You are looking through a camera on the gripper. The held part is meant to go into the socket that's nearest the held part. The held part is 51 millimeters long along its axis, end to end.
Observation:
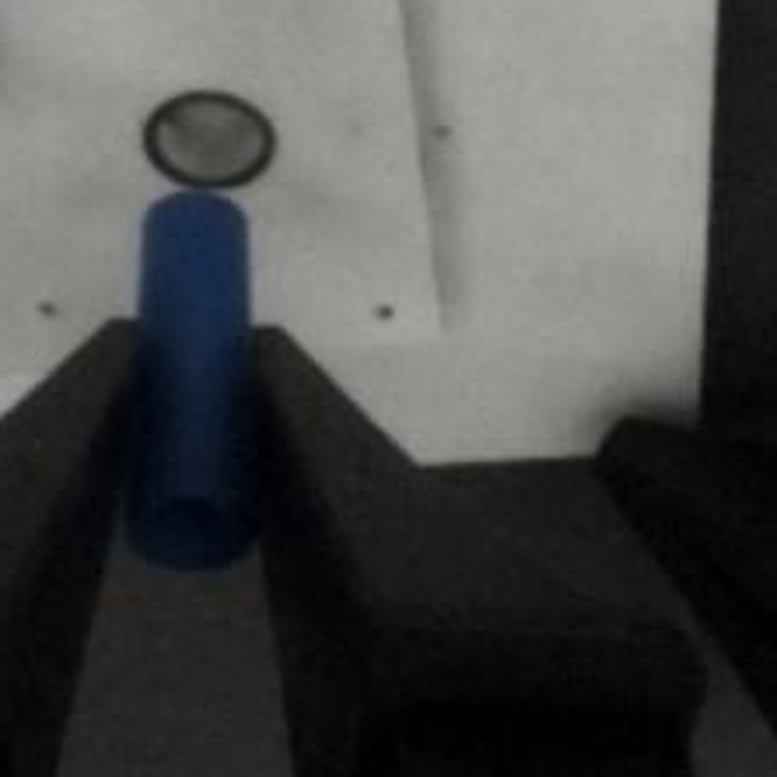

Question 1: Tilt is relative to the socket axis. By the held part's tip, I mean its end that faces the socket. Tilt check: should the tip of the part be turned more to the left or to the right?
right
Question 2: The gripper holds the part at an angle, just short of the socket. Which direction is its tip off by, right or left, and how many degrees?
Left, 3 degrees
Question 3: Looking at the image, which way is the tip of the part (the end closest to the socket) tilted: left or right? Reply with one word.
left
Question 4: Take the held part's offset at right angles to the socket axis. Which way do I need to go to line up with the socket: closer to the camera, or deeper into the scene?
Deeper into the scene.
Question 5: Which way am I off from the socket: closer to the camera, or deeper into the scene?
Closer to the camera.
